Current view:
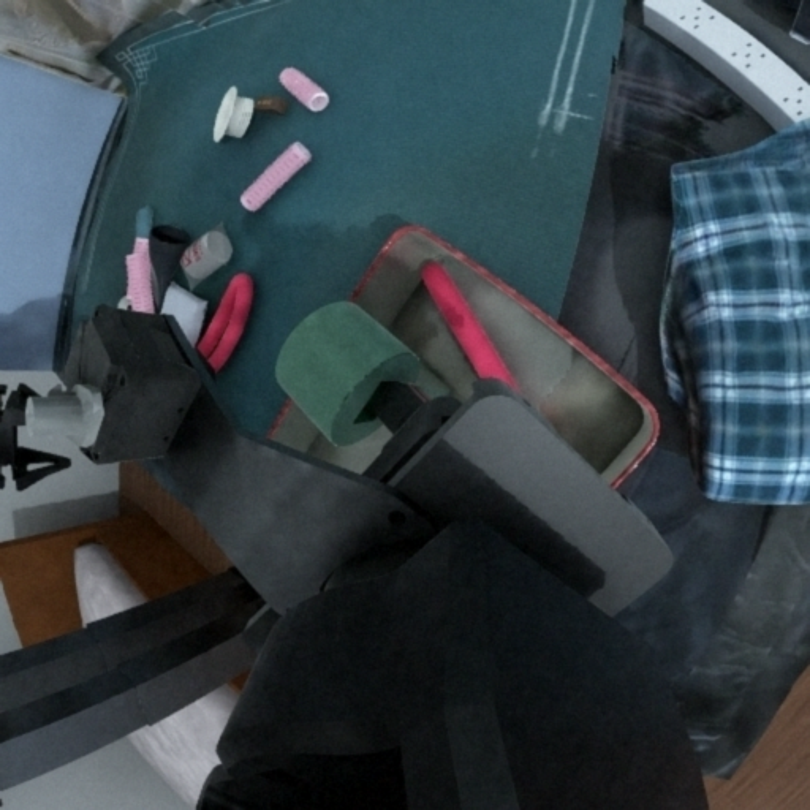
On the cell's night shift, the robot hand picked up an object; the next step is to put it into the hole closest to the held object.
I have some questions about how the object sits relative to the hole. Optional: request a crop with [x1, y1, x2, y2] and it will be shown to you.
[300, 300, 460, 460]
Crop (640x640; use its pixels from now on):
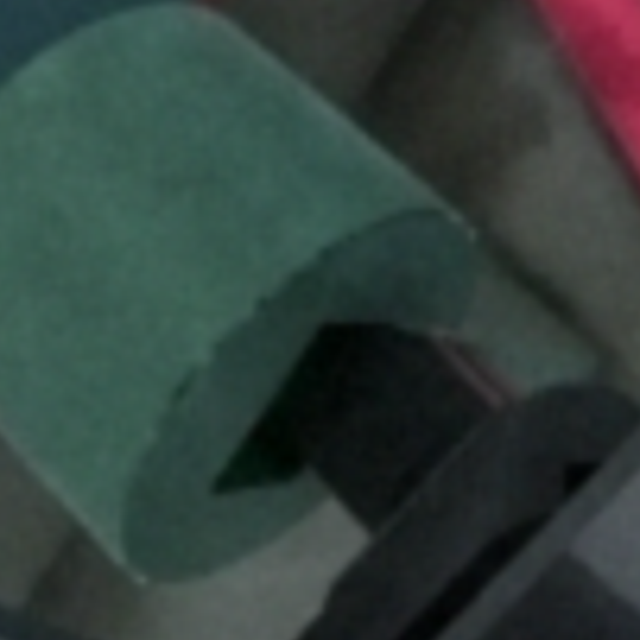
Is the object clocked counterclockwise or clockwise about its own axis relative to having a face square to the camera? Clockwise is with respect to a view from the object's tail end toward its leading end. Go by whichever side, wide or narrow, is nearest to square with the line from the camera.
Counterclockwise
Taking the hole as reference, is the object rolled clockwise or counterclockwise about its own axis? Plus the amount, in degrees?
4° clockwise
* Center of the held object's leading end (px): (358, 365)
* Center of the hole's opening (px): (308, 407)
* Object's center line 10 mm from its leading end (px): (411, 424)
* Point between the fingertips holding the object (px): (578, 605)
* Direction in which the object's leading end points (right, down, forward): [-0.64, -0.70, 0.31]
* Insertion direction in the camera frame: [-0.69, -0.64, 0.33]
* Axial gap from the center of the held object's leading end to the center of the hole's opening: 0.10 cm
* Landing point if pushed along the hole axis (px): (352, 359)
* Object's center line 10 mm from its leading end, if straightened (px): (416, 419)
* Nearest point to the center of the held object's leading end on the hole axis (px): (313, 413)
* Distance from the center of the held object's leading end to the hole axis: 0.77 cm
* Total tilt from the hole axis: 5°
